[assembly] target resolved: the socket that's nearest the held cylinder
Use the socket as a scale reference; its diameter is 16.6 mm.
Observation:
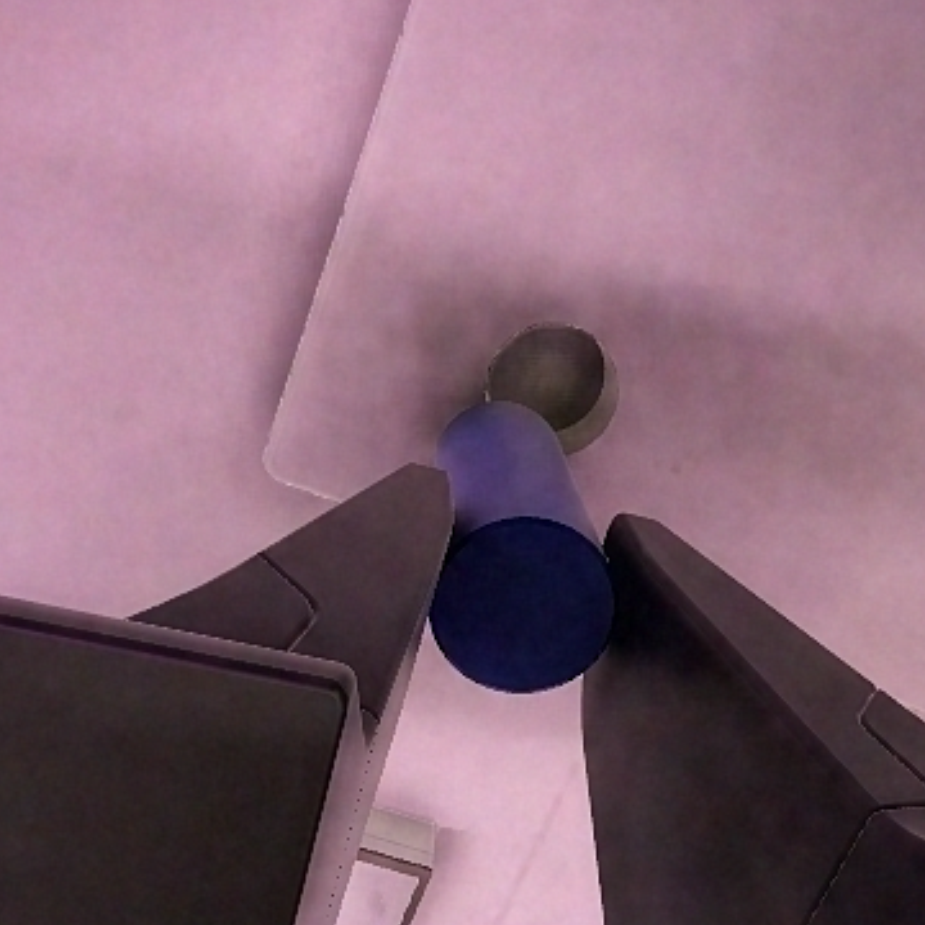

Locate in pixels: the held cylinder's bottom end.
[498, 463]

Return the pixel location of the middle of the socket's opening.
[552, 391]

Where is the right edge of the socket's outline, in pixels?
[618, 390]

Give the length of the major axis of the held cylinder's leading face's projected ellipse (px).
127 px

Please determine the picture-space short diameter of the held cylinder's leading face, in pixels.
123 px

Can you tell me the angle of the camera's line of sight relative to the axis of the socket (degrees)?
12 degrees

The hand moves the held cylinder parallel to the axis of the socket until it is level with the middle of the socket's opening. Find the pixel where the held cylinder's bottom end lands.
[498, 458]

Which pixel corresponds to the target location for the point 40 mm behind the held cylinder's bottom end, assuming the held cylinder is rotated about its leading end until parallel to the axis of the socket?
[514, 570]

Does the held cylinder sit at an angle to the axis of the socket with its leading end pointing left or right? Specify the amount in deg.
0 degrees

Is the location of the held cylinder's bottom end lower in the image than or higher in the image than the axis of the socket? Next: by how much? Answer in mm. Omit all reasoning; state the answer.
lower, 8.6 mm

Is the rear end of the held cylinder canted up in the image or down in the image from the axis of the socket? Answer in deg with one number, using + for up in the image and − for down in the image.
0
